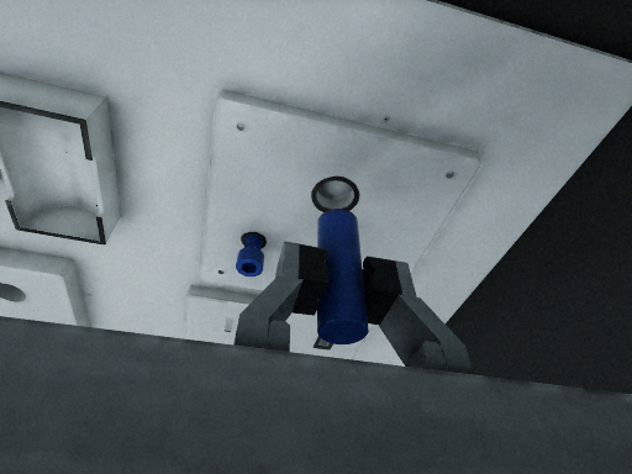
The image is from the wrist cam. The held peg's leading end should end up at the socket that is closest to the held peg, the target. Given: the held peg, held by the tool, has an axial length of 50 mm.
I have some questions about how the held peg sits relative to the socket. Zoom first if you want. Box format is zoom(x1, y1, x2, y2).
zoom(200, 70, 470, 340)
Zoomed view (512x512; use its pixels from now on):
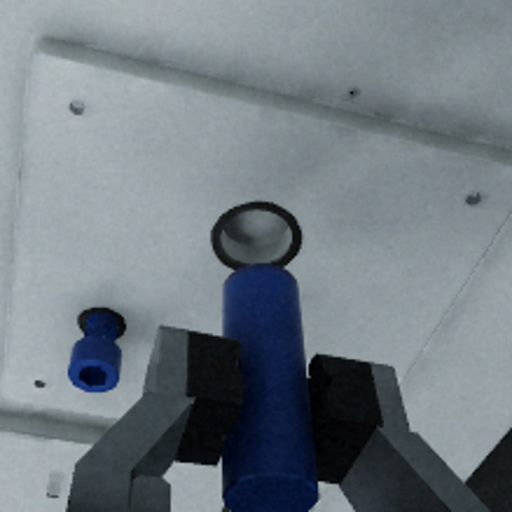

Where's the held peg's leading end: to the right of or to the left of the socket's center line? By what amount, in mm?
0.4 mm right

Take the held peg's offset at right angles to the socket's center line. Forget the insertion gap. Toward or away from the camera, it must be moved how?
Away from the camera

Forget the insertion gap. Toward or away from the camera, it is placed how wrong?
Too much toward the camera

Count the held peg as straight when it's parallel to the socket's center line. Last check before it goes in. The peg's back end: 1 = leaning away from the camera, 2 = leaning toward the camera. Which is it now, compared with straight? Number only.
1

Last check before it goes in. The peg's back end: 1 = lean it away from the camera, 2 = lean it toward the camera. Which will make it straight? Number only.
2
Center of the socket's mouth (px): (256, 239)
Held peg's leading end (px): (260, 289)
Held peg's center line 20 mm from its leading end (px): (263, 362)
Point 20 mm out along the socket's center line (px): (258, 296)
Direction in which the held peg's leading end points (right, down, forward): [0.00, -0.73, 0.68]
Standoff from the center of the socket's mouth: 23.4 mm
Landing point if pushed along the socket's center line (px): (257, 222)
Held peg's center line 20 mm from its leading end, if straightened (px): (263, 359)
